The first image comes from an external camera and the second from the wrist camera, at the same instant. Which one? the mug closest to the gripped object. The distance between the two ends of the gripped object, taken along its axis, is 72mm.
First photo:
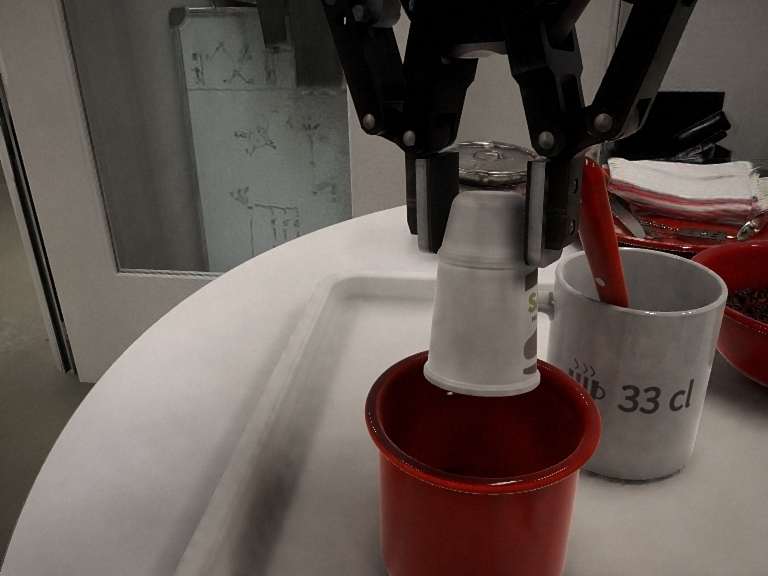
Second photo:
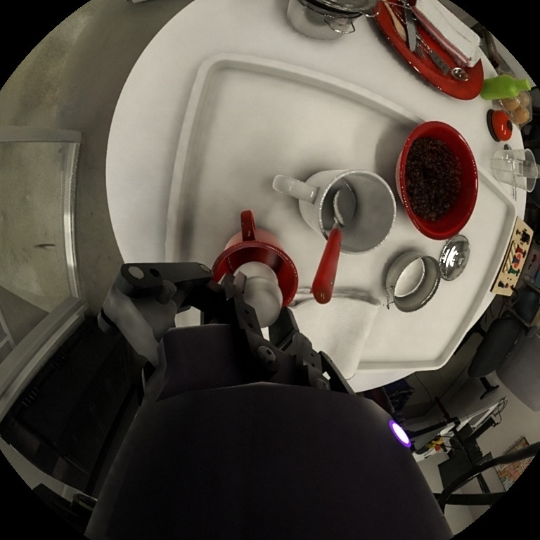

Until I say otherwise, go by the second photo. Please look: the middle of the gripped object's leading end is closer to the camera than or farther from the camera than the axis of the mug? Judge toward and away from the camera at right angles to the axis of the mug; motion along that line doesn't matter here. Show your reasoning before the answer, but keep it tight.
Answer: The second photo: leading end at (254, 284), mug at (254, 284)
The first photo: leading end at (481, 376), mug at (481, 405)
Let g be the gap along the axis, d the offset away from the second photo's camera, and s the offset to the right in the second photo
s ≈ 0.3 mm
In the second photo it looks 0.0 mm out along the axis: 0.46 g + 0.89 d = 0.0
In the first photo it looks 11.5 mm out along the axis: 0.81 g - 0.57 d + 0.12 s = 11.5
Solving: g = 10.4 mm, d = -5.4 mm
=> closer
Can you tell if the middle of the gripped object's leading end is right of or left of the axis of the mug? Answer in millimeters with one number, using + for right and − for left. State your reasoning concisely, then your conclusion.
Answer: Leading end at (254, 284), mug at (254, 284)
Gap along the axis ≈ 10.3 mm
Pushed straight in, it lands at (254, 280)
Its miss has a component of 0.3 px right
Scale that way ≈ 0.98 px/mm
Offset = 0.3 / 0.98 = 0.3 mm
=> 0.3
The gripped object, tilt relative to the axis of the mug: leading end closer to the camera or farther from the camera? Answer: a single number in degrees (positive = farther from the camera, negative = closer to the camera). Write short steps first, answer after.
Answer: If it were straight, the gripped object would be seen about 28° from end-on
It's seen about 14° from end-on
Its back end leans 28 - 14 = 14° closer to the camera, so its leading end points farther from the camera
=> 14
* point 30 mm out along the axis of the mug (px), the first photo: (485, 339)
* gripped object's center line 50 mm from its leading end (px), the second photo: (257, 301)
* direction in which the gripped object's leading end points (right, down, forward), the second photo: [-0.11, -0.18, 0.98]
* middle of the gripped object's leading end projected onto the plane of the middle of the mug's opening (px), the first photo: (479, 397)
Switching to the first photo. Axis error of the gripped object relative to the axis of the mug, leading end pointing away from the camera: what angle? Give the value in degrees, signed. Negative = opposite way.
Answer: -14
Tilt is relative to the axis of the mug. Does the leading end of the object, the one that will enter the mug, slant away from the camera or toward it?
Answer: toward
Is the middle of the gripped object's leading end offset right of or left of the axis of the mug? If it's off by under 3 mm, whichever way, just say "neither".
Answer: neither
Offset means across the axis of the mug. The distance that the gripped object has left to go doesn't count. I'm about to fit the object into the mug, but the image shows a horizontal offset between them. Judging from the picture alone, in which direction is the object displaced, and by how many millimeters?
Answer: Left, 0.8 mm.
